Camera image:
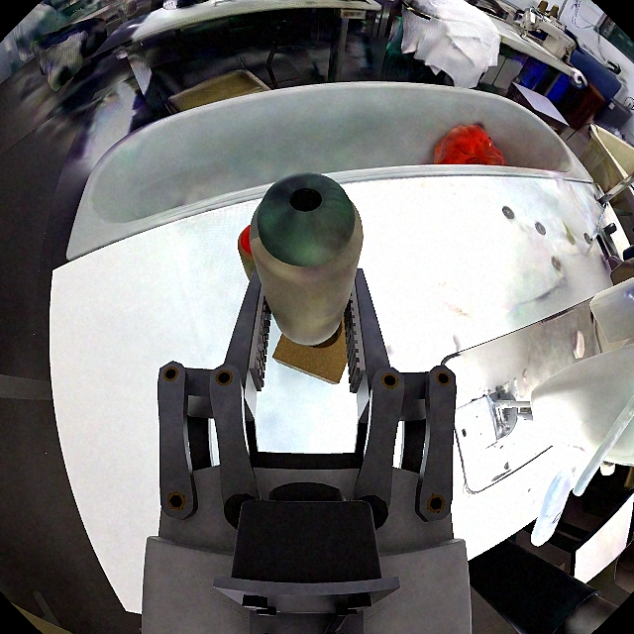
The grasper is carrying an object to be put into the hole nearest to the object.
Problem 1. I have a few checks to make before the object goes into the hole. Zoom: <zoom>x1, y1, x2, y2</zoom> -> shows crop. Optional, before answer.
<zoom>160, 70, 480, 390</zoom>
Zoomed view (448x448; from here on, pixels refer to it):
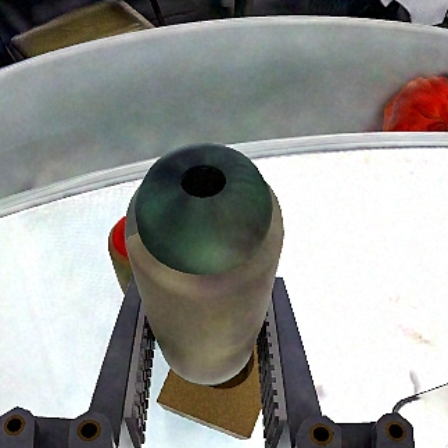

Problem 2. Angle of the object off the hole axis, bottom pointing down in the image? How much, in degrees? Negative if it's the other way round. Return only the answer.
-0.3

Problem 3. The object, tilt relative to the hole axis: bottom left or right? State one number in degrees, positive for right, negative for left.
+1.5

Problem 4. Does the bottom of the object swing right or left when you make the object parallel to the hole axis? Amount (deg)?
left, 1.5 degrees

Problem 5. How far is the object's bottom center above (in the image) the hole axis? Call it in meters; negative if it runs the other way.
-0.0120

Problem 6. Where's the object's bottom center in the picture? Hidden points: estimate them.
(207, 343)

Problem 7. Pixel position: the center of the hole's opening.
(223, 357)

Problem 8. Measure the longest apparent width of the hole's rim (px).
64 px

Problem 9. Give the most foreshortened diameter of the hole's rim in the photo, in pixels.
61 px

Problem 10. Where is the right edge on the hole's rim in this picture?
(254, 357)

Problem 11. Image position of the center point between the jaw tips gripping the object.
(206, 303)

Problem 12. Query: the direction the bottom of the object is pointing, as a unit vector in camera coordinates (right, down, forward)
[-0.02, 0.24, 0.97]

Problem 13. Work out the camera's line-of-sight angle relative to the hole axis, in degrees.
13.0 degrees

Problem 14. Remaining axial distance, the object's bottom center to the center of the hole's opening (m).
Hard to tell from nearly end-on: about 0.0770 to 0.1040 m. A look from the side would settle it.

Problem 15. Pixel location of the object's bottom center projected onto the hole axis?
(233, 317)

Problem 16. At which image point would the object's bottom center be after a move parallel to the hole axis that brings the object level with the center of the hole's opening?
(204, 375)
